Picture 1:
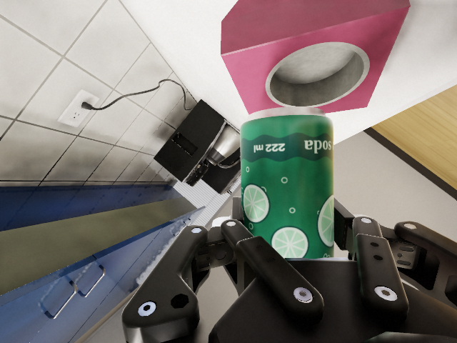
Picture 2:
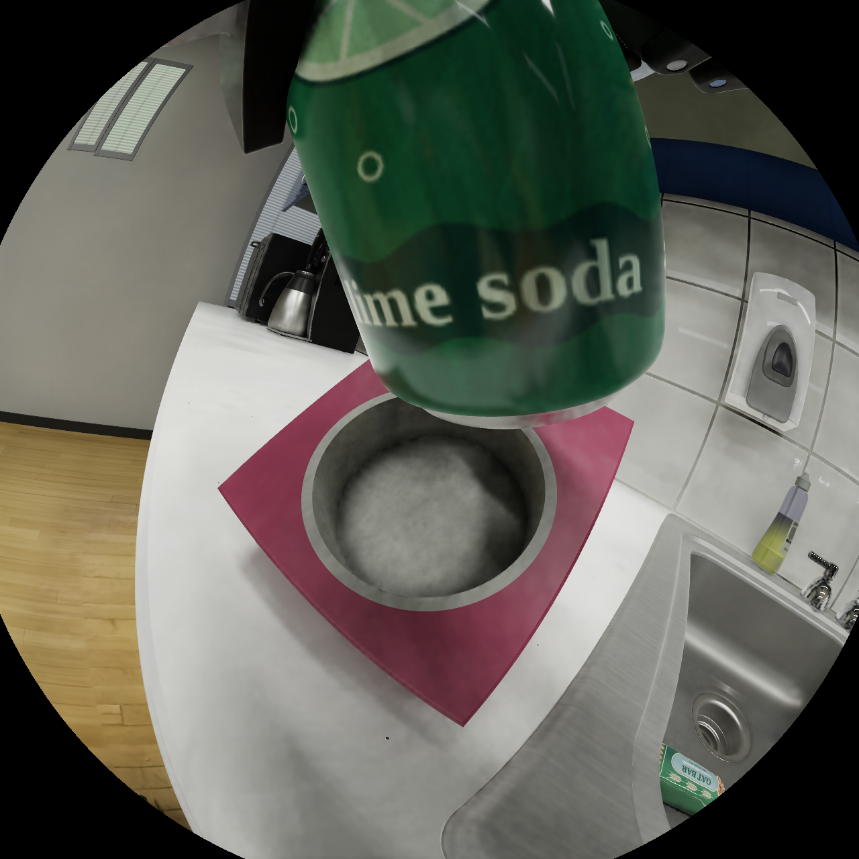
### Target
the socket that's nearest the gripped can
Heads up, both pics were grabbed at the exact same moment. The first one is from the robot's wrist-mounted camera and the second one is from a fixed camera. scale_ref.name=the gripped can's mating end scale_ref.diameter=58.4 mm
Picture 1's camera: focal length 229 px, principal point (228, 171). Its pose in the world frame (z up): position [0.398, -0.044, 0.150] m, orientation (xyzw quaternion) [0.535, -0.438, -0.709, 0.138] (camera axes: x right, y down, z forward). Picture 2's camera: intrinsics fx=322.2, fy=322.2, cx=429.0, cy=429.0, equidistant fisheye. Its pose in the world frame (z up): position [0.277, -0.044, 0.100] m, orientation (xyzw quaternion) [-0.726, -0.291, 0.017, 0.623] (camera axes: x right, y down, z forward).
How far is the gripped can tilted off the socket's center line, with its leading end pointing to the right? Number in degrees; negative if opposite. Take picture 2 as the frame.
13.4

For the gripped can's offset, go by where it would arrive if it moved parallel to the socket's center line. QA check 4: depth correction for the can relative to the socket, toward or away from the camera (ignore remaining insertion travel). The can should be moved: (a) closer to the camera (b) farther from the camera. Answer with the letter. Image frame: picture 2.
a

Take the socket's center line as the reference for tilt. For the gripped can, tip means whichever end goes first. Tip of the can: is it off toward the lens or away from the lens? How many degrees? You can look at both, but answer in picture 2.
Toward the lens, 13.4°

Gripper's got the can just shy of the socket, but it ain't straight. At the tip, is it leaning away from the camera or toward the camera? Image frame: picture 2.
Toward

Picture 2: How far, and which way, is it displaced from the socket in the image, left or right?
20 mm right

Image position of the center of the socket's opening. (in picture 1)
(313, 81)

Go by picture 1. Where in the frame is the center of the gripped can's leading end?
(284, 115)

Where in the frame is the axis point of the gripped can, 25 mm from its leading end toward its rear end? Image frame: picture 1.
(284, 153)

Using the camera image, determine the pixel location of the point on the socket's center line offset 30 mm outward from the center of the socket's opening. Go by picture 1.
(318, 119)

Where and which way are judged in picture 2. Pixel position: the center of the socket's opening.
(426, 476)

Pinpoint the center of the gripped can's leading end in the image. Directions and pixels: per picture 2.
(520, 360)

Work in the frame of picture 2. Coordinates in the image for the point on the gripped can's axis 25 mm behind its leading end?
(499, 242)

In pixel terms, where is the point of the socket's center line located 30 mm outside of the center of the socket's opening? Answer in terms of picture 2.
(416, 392)

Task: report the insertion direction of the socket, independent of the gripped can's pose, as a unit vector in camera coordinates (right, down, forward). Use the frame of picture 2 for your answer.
[0.06, 0.63, 0.77]

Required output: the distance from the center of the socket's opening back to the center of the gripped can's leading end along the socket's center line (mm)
29 mm

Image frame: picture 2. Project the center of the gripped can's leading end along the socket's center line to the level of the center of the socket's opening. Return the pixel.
(504, 442)

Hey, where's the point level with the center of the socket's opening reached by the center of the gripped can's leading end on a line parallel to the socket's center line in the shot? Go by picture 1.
(281, 78)

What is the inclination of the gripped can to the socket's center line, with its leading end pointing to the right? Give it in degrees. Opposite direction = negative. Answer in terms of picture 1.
4.5

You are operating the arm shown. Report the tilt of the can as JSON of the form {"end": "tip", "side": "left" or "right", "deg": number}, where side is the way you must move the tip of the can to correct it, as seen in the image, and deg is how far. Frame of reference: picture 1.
{"end": "tip", "side": "left", "deg": 4.5}
